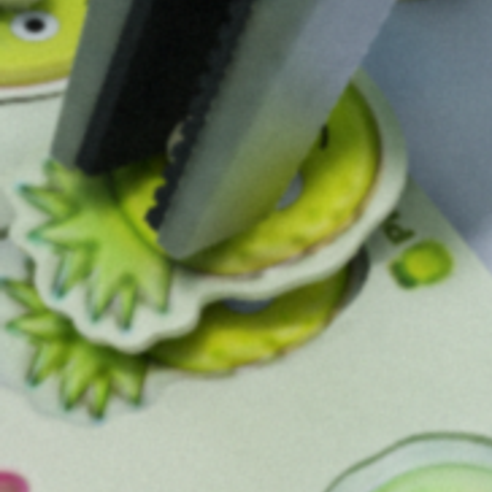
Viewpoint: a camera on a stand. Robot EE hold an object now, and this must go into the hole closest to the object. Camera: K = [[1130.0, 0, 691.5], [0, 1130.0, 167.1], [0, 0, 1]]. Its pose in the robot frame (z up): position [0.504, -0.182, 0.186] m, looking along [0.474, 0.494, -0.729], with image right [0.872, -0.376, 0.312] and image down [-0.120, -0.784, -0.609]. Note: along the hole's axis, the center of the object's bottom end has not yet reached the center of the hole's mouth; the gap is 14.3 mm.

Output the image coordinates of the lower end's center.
(217,183)
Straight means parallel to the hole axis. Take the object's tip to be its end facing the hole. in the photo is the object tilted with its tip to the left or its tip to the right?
right
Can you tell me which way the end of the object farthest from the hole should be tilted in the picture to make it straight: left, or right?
Right
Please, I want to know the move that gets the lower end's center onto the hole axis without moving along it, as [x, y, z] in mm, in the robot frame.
[-7.2, -5.6, 0.0]
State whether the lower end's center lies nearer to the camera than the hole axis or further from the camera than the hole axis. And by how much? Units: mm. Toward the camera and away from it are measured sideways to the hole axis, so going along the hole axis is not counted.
Further, 6.5 mm
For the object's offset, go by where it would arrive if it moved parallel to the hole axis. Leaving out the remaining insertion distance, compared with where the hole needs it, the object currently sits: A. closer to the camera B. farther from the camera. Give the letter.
B
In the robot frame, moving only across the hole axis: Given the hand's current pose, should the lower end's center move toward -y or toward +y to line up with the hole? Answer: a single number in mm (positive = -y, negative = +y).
5.6
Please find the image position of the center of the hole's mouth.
(177,264)
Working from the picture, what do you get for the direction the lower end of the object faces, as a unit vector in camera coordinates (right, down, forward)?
[-0.20, 0.46, 0.86]
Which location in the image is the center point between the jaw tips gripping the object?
(170,171)
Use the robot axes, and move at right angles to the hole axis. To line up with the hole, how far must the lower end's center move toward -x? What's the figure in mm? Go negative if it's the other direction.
7.2
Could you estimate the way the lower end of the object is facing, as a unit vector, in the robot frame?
[0.18, 0.14, -0.97]
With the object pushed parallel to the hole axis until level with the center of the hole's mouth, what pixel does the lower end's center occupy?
(216,231)
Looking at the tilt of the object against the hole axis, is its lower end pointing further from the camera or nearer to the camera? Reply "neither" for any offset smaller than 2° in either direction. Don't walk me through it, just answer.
Further
